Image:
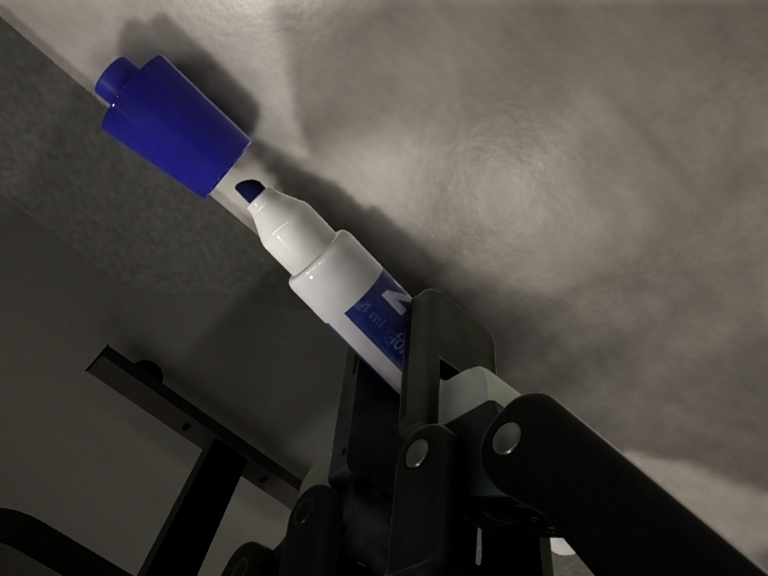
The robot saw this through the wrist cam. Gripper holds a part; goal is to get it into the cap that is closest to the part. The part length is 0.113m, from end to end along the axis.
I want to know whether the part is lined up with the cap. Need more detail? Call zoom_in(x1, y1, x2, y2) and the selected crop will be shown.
zoom_in(170, 90, 380, 300)
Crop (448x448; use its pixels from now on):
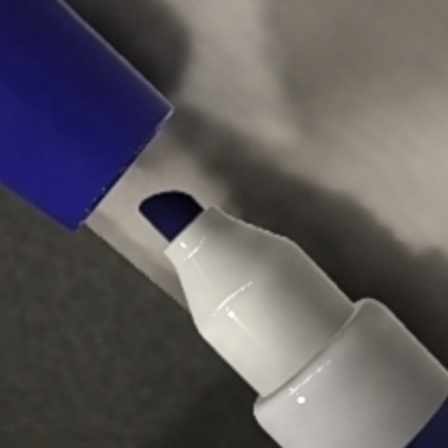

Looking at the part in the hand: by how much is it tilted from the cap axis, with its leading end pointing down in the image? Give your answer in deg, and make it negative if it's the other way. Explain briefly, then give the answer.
Leading end at (147, 196)
30 mm back along its center line: (361, 416)
If it were straight, that would be at (384, 387)
The difference has a component of 36.1 px down in the image
At about 9.83 px/mm, that's 36.1 / 9.83 = 3.7 mm
Its back end leans asin(3.7 / 30) = 7° that way, so its leading end points up in the image
Final answer: -7

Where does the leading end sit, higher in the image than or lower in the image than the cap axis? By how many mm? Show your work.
Leading end at (147, 196), cap at (124, 170)
Gap along the axis ≈ 3.2 mm
Pushed straight in, it lands at (120, 175)
Its miss has a component of 6.1 px down in the image
Scale that way ≈ 10.44 px/mm
Offset = 6.1 / 10.44 = 0.6 mm
Final answer: Lower, 0.6 mm

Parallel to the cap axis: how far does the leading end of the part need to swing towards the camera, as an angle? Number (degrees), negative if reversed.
3
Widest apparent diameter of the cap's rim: 140 px
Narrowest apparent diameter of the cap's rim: 4 px
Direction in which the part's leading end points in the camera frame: [-0.68, -0.71, -0.21]
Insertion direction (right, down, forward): [-0.75, -0.61, -0.27]
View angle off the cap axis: 89 degrees
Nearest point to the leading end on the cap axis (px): (151, 191)
